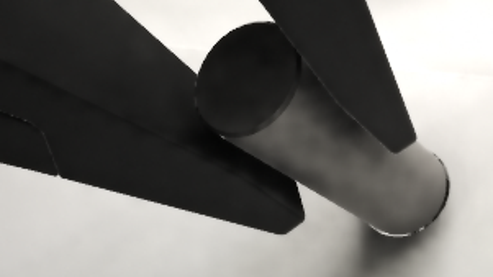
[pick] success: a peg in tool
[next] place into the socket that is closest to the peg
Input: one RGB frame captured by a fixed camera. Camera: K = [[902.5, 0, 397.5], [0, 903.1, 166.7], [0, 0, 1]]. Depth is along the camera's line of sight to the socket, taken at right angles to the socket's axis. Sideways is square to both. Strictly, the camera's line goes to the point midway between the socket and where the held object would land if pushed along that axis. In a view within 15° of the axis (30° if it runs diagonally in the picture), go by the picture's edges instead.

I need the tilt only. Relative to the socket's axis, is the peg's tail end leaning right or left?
Left
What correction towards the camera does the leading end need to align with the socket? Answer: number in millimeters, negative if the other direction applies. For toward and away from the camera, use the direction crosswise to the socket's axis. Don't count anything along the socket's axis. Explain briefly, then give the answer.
Leading end at [404, 190], socket at [403, 190]
Gap along the axis ≈ 2.9 mm
Pushed straight in, it lands at [409, 196]
Its miss has a component of 8.7 px towards the camera
Scale that way ≈ 4.89 px/mm
Offset = 8.7 / 4.89 = 1.8 mm
Answer: -1.8
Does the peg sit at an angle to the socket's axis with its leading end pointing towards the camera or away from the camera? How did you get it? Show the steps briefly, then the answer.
If it were straight, the peg would be seen about 31° from end-on
It's seen about 30° from end-on
Its tail end leans 31 - 30 = 1° towards the camera, so its leading end points away from the camera
Answer: Away
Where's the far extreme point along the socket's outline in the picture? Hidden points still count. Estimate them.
[376, 161]
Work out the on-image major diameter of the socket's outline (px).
95
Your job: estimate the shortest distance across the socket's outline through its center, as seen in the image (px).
81
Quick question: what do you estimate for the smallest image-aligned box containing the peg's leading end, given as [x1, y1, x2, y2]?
[362, 146, 447, 235]
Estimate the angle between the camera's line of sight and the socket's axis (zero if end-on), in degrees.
31
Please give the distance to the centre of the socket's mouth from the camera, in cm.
15.9 cm
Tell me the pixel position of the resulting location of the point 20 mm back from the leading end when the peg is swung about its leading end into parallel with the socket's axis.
[358, 141]
